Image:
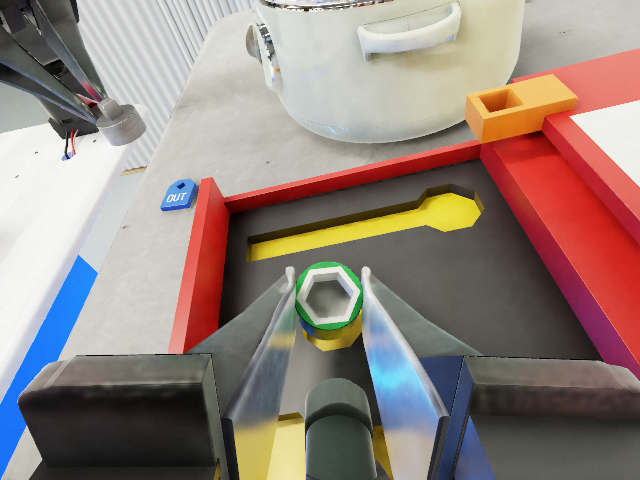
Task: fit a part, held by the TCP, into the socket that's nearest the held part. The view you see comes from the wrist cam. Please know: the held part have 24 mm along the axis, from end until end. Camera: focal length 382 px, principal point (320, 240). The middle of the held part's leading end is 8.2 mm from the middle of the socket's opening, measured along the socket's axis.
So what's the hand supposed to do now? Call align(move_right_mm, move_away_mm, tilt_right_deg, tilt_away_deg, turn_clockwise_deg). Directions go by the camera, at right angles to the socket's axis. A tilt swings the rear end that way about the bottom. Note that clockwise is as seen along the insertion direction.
align(0.8, 0.2, -5, 22, 0)

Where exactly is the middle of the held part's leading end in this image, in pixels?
(327, 310)

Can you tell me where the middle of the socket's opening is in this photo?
(333, 319)

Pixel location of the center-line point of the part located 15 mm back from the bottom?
(327, 301)

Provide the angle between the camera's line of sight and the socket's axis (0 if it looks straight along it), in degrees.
31

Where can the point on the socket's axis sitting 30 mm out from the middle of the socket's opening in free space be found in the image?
(315, 275)

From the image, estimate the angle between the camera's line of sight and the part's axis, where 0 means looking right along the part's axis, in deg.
11

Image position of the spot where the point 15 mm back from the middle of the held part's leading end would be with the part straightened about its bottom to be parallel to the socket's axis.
(318, 288)

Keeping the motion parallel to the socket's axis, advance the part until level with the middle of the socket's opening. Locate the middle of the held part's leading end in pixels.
(331, 320)
